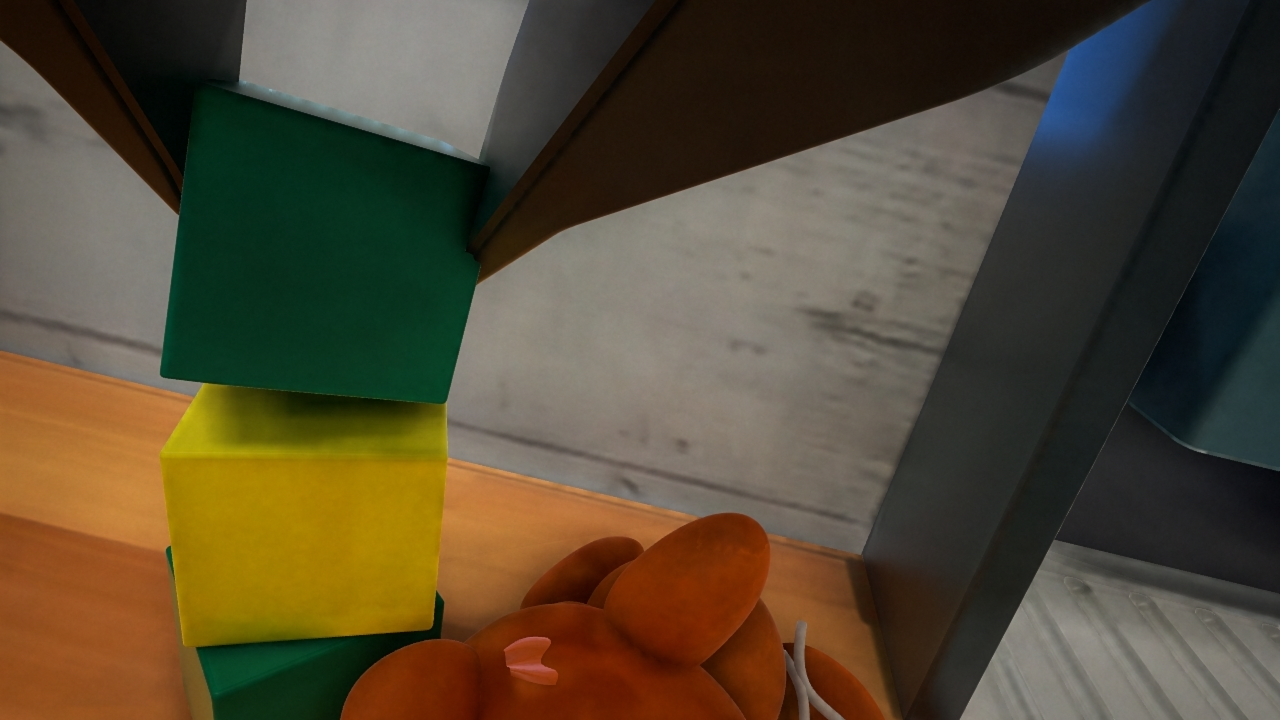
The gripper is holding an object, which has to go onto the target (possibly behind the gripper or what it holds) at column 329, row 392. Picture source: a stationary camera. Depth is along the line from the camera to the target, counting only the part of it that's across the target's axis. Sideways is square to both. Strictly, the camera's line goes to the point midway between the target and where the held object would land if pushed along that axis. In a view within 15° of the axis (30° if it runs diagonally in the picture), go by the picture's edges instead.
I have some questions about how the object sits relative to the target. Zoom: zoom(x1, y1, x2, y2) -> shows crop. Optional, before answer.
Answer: zoom(0, 0, 540, 540)
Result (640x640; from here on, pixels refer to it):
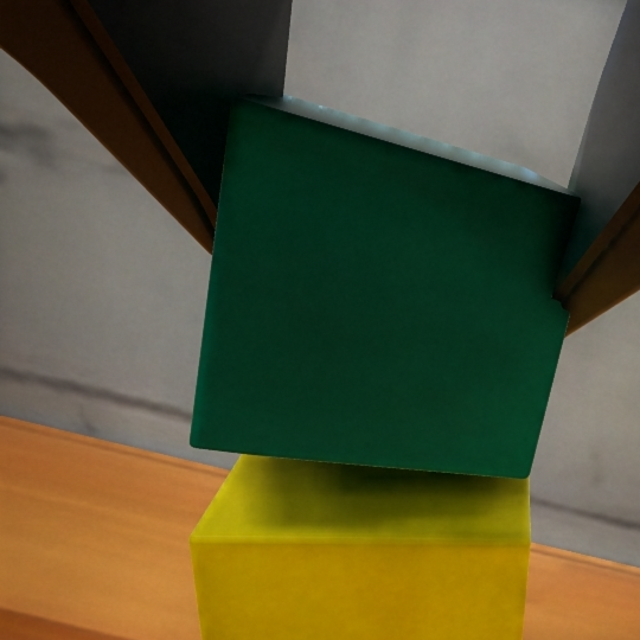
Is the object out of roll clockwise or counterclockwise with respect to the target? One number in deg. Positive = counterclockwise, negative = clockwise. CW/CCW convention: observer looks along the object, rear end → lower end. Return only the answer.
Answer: 11.1
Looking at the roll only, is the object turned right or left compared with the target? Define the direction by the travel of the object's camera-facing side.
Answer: right
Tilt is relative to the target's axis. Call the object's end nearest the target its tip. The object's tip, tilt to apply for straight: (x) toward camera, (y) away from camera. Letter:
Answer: y
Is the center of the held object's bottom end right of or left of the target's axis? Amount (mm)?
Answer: 2.2 mm left
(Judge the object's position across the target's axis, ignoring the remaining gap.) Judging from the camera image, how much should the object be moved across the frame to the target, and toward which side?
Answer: 2.2 mm toward the right
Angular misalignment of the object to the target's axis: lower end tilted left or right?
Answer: left
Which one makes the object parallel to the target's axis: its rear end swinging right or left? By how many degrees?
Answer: 9.4° left
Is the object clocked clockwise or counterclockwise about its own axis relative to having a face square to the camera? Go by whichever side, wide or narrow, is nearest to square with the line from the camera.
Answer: counterclockwise
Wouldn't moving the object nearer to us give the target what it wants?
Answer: Yes
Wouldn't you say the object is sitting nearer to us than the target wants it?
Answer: No
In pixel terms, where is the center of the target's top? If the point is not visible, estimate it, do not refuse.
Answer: (390, 464)
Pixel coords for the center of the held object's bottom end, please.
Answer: (367, 411)
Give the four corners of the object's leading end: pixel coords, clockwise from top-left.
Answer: (220, 347), (480, 385), (529, 482), (187, 453)
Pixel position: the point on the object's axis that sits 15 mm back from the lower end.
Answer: (392, 277)
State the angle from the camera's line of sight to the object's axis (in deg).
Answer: 69.4
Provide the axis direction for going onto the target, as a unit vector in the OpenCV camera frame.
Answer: [-0.19, 0.89, 0.41]
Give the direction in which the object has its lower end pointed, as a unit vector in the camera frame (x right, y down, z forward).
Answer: [-0.30, 0.92, 0.26]
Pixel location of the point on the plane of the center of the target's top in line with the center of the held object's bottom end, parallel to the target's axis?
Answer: (368, 454)
